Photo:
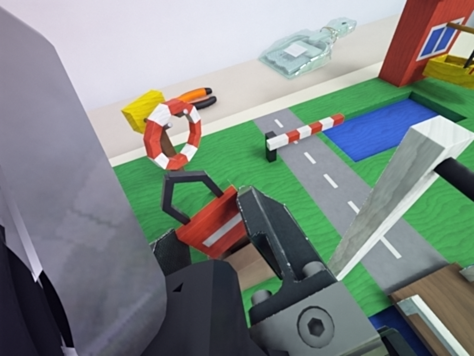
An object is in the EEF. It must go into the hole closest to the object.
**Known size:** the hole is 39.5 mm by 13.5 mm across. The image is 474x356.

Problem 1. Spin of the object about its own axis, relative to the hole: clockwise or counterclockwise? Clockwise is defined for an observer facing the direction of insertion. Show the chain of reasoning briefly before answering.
Across its leading end, its midline runs from (211, 252) to (256, 214)
Matched to the hole, that would run from (209, 247) to (258, 219)
So it's rolled about 11° counterclockwise
Answer: counterclockwise

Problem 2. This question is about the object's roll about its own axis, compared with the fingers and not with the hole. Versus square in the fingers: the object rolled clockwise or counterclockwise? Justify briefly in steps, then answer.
Across its leading end, its midline runs from (211, 252) to (256, 214)
Square in the fingers, that would run from (209, 246) to (258, 219)
So it's rolled about 12° counterclockwise
Answer: counterclockwise

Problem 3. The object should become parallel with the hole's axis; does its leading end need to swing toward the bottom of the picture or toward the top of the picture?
up

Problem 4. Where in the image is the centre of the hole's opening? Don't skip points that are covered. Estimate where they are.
(241, 238)

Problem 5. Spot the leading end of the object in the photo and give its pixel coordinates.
(233, 233)

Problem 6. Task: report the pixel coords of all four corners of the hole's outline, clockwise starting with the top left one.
(215, 244), (260, 215), (269, 232), (221, 261)

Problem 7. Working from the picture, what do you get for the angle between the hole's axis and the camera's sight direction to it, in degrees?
30°

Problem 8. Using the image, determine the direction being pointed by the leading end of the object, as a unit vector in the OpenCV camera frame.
[0.40, 0.55, 0.73]

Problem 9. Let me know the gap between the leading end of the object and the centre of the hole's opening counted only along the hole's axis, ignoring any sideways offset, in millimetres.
12.6 mm

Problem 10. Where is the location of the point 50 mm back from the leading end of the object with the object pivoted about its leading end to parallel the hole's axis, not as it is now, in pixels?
(184, 203)

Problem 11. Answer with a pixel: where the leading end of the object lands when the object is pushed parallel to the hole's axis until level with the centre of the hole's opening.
(242, 238)

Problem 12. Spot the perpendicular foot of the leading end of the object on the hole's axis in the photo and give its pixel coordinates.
(232, 233)
